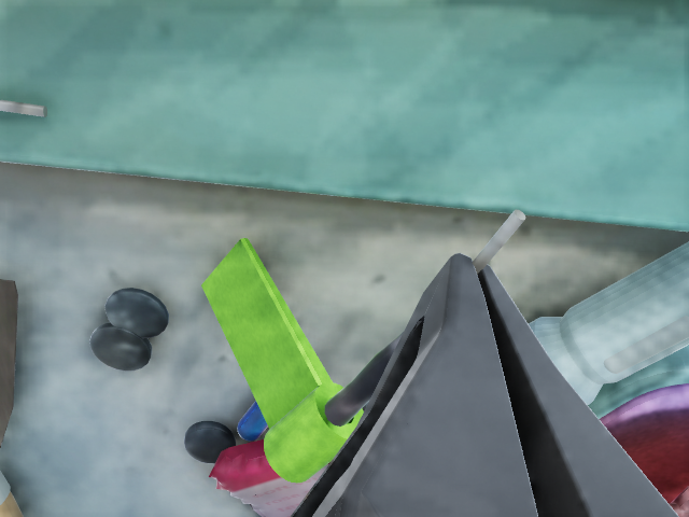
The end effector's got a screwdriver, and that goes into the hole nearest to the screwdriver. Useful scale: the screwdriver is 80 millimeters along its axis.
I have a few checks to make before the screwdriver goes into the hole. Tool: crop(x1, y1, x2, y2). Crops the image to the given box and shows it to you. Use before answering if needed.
crop(280, 300, 450, 470)
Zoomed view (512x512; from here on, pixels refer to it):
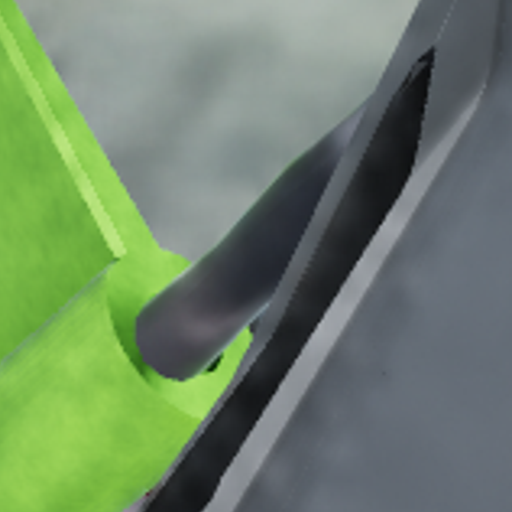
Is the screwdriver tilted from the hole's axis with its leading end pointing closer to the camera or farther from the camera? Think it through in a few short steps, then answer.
If it were straight, the screwdriver would be seen about 53° from end-on
It's seen about 38° from end-on
Its back end leans 53 - 38 = 15° closer to the camera, so its leading end points farther from the camera
Answer: farther
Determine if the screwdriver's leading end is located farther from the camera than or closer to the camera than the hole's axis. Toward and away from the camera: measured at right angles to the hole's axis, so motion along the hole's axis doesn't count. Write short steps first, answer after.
Leading end at (171, 339), hole at (184, 331)
Gap along the axis ≈ 3.9 mm
Pushed straight in, it lands at (144, 362)
Its miss has a component of 50.7 px closer to the camera
Scale that way ≈ 6.82 px/mm
Offset = 50.7 / 6.82 = 7.4 mm
Answer: closer
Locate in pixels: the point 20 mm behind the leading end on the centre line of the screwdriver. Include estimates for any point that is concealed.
(290, 240)
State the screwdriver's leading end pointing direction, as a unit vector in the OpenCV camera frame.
[-0.49, 0.56, 0.67]
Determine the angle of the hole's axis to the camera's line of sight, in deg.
53°
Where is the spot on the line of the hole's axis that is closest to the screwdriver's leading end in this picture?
(211, 309)
